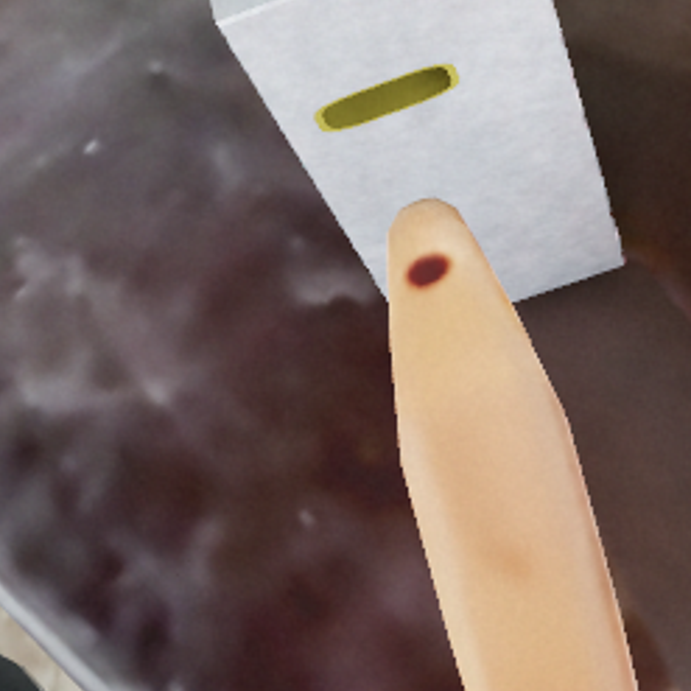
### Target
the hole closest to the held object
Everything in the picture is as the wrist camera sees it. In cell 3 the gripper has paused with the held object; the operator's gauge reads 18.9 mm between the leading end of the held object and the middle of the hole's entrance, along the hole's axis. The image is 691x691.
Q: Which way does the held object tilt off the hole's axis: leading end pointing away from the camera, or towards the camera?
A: Away

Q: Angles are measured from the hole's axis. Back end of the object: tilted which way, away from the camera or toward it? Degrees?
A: Toward the camera, 16.4°

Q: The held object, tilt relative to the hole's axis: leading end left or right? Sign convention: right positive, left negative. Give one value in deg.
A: 1.1

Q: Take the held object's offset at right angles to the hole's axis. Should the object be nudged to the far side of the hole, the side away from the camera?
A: No

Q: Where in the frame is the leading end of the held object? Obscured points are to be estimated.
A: [419, 207]

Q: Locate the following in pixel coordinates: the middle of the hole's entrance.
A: [386, 98]

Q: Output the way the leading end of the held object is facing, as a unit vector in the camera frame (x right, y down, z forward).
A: [-0.11, -0.58, 0.80]

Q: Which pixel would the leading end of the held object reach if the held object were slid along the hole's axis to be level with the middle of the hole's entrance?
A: [389, 109]

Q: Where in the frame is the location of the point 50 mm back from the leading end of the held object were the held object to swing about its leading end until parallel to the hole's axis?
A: [517, 527]
